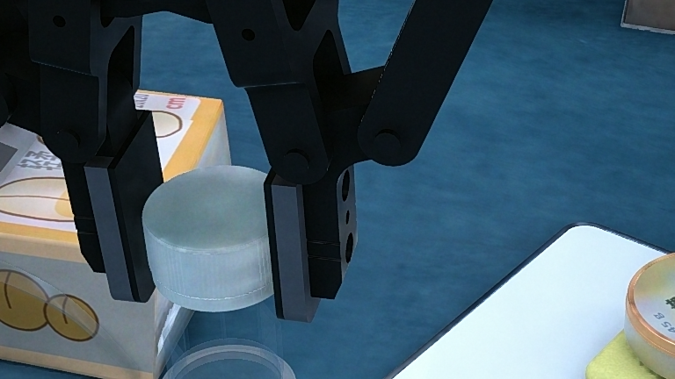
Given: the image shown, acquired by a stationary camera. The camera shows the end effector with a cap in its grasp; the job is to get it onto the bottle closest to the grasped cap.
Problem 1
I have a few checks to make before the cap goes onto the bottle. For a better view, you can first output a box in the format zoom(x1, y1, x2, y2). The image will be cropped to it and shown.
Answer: zoom(110, 129, 360, 379)
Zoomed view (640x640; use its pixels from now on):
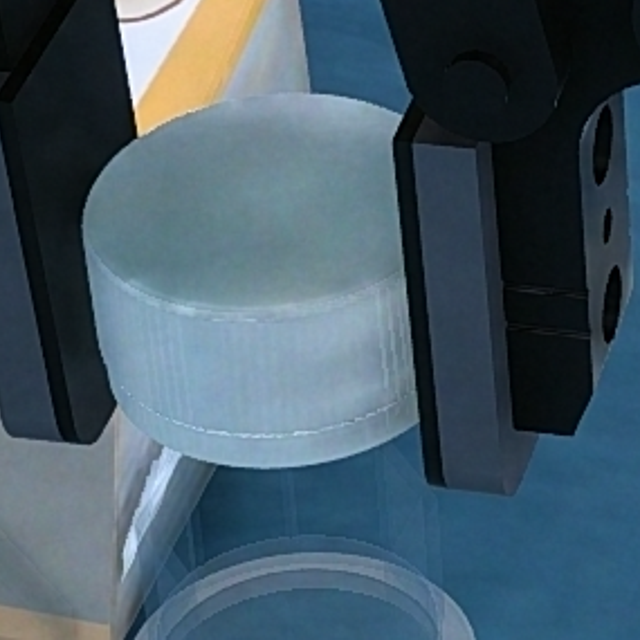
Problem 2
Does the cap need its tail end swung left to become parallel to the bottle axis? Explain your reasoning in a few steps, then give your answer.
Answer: Leading end at [289, 352]
10 mm back along its center line: [277, 258]
If it were straight, that would be at [280, 254]
The difference has a component of 3.3 px left
At about 12.07 px/mm, that's 3.3 / 12.07 = 0.3 mm
Its tail end leans asin(0.3 / 10) = 2° that way, so its leading end points right
Answer: No
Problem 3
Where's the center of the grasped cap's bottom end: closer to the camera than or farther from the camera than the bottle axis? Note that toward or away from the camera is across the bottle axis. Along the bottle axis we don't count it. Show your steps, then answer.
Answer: Leading end at [289, 352], bottle at [286, 509]
Gap along the axis ≈ 13.9 mm
Pushed straight on, it lands at [300, 483]
Its miss has a component of 24.3 px farther from the camera
Scale that way ≈ 7.07 px/mm
Offset = 24.3 / 7.07 = 3.4 mm
Answer: Farther
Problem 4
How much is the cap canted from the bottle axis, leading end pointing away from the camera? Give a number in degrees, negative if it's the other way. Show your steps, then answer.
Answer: If it were straight, the cap would be seen about 55° from end-on
It's seen about 52° from end-on
Its tail end leans 55 - 52 = 3° closer to the camera, so its leading end points farther from the camera
Answer: 3
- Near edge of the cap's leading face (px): [300, 468]
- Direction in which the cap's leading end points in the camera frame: [0.05, 0.81, 0.58]
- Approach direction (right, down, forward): [0.03, 0.84, 0.54]
